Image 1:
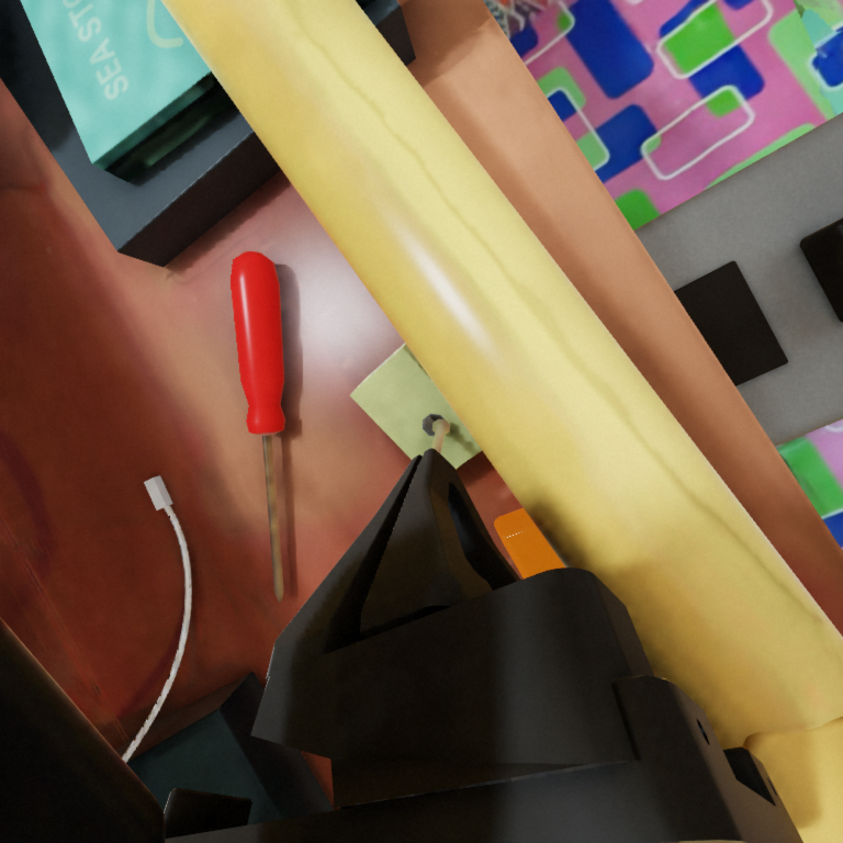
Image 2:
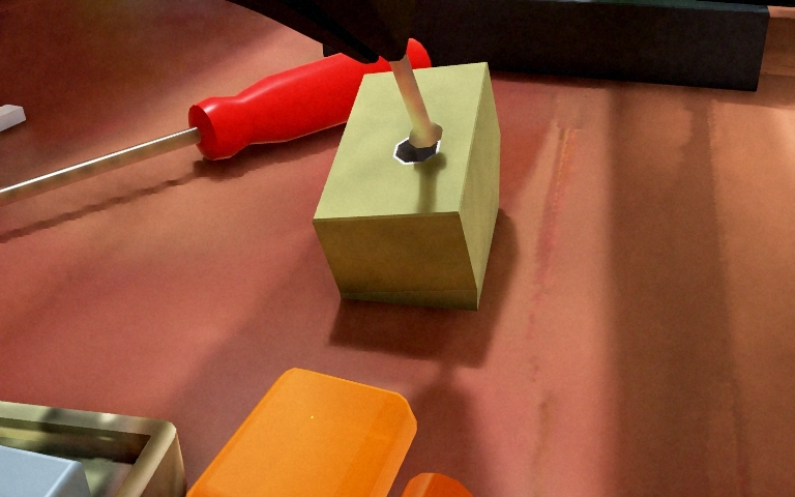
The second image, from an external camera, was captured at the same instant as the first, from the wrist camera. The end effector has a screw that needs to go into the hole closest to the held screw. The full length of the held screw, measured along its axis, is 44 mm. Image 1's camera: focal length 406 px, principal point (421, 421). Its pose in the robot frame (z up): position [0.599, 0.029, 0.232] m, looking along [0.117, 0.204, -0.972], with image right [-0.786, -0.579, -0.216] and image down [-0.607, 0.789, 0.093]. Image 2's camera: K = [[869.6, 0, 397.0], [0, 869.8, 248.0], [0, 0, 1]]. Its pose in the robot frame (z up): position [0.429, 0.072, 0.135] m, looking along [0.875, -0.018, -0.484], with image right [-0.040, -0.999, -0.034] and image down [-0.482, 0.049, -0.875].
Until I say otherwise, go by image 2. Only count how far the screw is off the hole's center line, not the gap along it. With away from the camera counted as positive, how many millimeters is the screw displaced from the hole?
-2.2 mm
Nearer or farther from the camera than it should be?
nearer
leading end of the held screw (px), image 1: (441, 426)
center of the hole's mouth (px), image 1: (434, 425)
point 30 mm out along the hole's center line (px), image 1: (425, 457)
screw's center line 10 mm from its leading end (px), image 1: (438, 437)
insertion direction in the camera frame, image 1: [0.14, -0.39, 0.91]
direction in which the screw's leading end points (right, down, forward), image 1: [0.15, -0.46, 0.87]
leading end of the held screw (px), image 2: (427, 139)
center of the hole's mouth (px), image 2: (416, 148)
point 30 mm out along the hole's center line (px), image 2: (386, 33)
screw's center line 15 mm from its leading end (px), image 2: (408, 86)
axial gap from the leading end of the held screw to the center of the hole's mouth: 3.4 mm
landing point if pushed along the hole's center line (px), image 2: (430, 151)
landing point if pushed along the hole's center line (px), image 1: (442, 422)
